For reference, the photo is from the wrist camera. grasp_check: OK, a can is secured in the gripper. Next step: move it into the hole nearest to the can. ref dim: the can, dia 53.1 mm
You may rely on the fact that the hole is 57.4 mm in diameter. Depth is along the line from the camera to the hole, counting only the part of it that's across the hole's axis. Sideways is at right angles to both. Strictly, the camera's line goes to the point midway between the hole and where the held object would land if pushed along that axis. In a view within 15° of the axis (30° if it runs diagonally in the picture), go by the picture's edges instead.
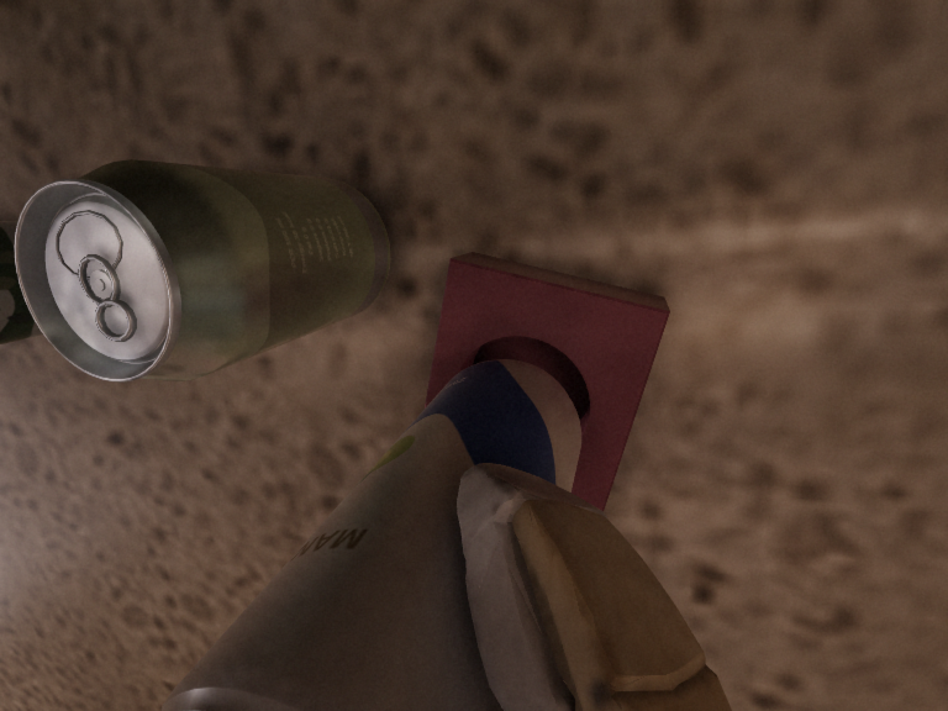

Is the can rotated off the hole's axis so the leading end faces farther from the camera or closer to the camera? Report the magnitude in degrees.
Closer, 4°
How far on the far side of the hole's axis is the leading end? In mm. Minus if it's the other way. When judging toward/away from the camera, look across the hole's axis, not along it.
-3.1
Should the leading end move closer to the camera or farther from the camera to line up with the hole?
Farther
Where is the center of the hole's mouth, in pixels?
[519, 403]
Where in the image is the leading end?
[512, 417]
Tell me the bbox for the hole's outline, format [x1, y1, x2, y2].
[453, 336, 590, 465]
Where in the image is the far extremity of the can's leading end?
[487, 463]
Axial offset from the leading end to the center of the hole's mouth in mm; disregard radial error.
21.3 mm
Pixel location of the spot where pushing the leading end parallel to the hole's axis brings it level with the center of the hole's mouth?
[523, 397]
